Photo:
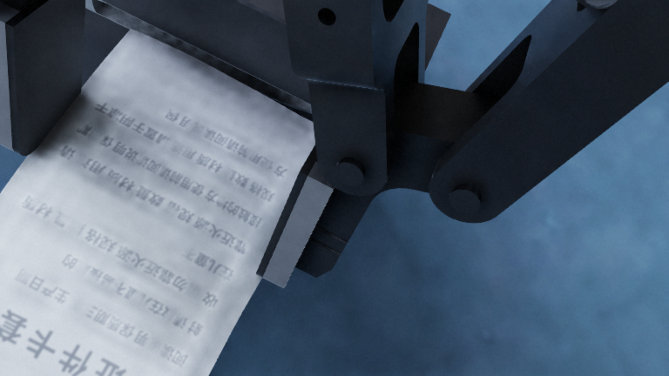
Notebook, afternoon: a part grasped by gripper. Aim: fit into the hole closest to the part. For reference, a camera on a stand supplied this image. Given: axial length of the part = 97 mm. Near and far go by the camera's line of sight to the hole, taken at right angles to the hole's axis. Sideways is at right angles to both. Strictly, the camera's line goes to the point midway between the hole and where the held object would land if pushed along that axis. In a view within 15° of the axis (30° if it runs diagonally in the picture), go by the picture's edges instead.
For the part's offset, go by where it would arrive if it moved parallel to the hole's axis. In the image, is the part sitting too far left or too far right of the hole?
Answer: Right
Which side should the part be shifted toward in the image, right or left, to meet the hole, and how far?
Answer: Left, 9 mm
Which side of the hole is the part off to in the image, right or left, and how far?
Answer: Right, 9 mm
